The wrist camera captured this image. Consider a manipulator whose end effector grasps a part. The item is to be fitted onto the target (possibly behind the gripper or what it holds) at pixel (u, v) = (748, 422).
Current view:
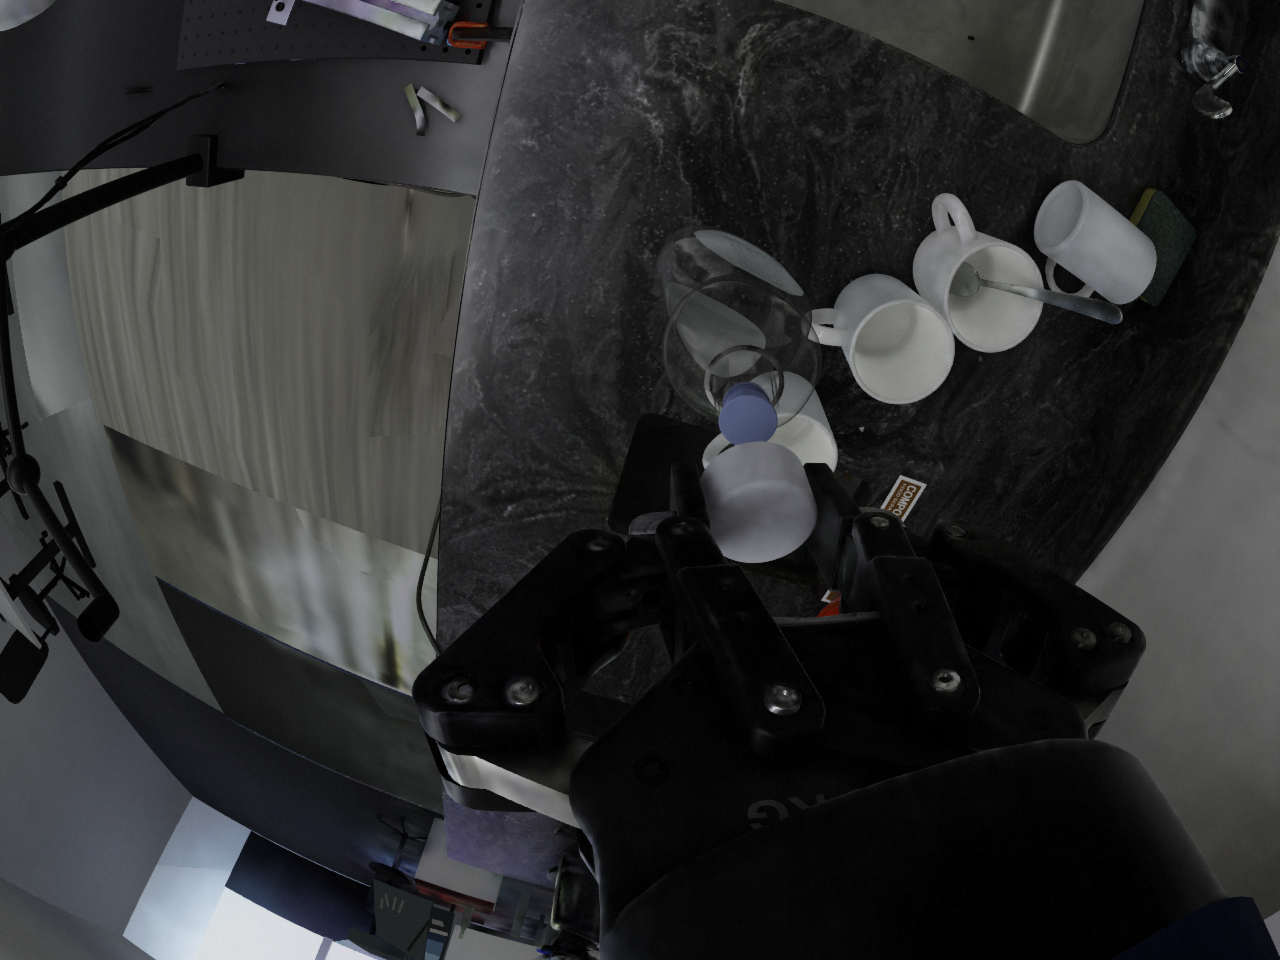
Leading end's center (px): [752, 484]
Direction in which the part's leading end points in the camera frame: [-0.02, -0.64, 0.77]
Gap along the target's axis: 35.5 mm
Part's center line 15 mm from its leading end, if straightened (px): [753, 515]
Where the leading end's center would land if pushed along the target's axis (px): [748, 427]

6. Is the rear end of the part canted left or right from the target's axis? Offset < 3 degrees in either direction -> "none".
Right

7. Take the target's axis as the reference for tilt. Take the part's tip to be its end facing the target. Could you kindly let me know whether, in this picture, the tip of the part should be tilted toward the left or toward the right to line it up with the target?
The tip should be tilted toward the right.

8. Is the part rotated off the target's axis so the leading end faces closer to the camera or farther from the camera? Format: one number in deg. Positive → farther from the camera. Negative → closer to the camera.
-7.1

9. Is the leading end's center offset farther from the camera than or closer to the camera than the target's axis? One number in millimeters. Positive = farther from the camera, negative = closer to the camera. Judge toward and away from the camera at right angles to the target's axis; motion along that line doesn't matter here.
1.9

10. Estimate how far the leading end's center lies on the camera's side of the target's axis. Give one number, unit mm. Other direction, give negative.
-1.9
